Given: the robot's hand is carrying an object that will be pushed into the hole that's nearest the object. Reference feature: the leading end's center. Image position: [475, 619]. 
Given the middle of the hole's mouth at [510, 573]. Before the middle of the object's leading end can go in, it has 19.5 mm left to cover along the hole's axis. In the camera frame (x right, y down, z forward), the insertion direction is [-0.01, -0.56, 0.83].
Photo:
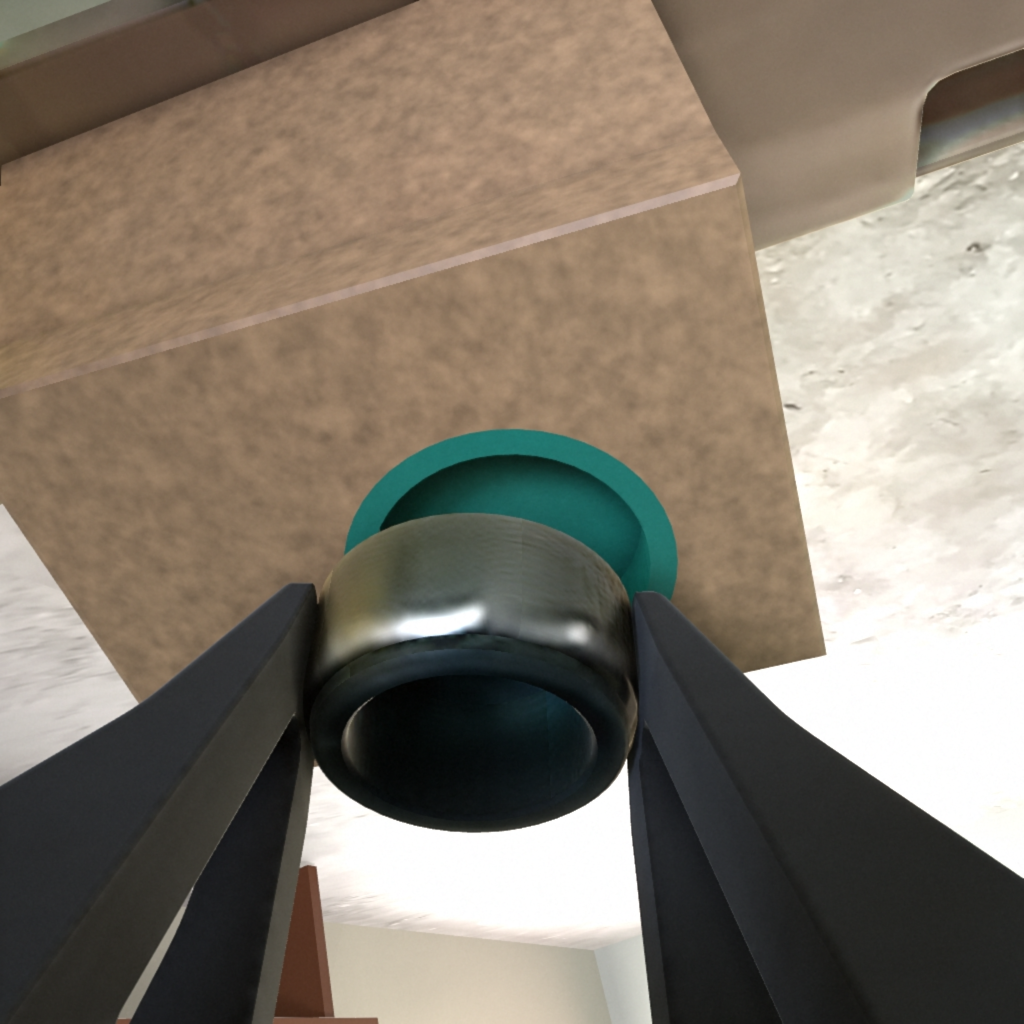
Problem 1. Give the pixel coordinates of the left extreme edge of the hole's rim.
[371, 572]
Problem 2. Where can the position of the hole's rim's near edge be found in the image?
[513, 454]
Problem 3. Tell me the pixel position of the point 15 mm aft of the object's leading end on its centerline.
[470, 729]
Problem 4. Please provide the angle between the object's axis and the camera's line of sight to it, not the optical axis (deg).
49°
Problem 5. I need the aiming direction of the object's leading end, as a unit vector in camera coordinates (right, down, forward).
[0.01, -0.69, 0.73]
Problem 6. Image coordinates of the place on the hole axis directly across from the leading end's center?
[511, 674]
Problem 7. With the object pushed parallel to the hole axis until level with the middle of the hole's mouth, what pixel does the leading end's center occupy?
[478, 522]
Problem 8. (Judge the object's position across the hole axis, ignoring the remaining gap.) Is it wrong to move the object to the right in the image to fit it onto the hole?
No
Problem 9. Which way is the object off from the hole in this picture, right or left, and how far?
Left, 4.3 mm
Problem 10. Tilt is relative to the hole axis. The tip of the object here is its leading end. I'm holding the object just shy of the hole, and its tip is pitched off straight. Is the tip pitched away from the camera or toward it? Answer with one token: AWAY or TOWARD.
TOWARD
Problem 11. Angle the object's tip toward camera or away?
away
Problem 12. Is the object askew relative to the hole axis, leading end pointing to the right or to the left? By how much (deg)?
Right, 1°
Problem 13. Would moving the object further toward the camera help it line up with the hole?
No
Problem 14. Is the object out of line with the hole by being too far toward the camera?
Yes
